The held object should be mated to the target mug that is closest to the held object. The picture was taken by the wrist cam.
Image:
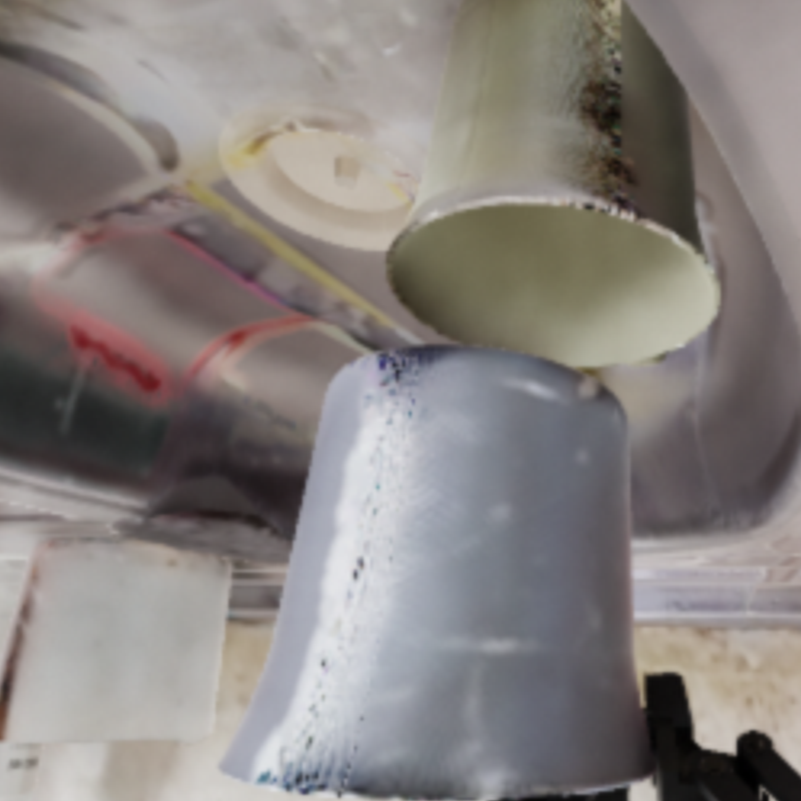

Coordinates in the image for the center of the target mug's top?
(555, 301)

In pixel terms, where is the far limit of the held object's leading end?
(487, 428)

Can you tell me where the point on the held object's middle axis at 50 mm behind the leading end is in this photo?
(469, 600)

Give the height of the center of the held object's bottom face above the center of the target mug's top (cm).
3.25 cm

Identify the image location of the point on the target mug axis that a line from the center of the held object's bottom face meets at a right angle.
(549, 414)

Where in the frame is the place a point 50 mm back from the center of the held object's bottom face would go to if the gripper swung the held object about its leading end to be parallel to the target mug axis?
(468, 600)

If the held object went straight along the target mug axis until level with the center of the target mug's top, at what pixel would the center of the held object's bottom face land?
(495, 270)

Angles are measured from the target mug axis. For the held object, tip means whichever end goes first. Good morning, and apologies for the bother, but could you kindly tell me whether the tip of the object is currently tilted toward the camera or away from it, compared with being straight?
Toward

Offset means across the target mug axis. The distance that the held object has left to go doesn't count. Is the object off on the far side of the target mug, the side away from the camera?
No
